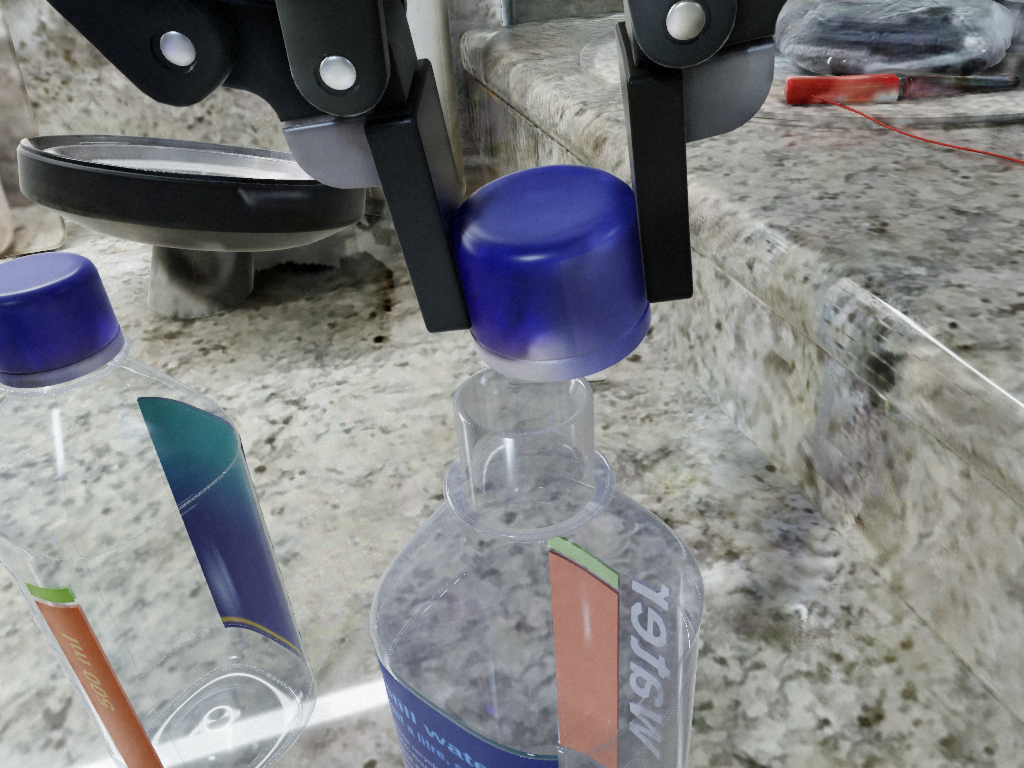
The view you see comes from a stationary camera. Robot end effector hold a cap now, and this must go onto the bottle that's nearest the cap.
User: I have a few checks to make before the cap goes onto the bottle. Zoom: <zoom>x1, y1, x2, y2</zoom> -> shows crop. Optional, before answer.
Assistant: <zoom>400, 180, 760, 540</zoom>
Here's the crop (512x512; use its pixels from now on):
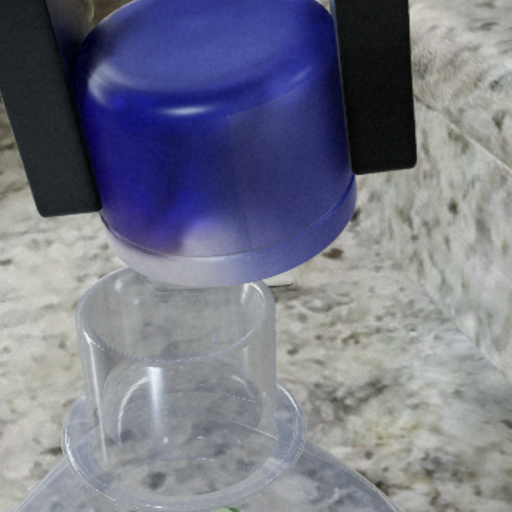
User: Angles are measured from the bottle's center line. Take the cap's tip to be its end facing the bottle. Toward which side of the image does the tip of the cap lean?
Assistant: Right
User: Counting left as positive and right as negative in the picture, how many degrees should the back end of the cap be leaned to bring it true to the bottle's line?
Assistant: -6°
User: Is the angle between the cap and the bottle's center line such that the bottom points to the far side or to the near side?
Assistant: far side
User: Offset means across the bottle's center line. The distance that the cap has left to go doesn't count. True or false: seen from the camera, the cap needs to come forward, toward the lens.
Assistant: True
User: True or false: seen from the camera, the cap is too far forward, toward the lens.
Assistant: False
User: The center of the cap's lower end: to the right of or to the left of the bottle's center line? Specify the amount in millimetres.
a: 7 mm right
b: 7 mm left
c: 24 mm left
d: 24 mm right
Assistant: a
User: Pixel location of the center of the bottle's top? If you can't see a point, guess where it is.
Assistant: x=174, y=308
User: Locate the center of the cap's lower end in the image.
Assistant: x=228, y=204
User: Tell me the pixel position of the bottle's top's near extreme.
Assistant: x=175, y=369
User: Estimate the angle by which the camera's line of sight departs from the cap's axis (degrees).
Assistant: 53°
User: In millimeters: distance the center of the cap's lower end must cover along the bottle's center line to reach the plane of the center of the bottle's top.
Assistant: 13 mm
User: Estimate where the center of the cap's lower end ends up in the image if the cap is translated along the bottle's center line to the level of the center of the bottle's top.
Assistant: x=232, y=296
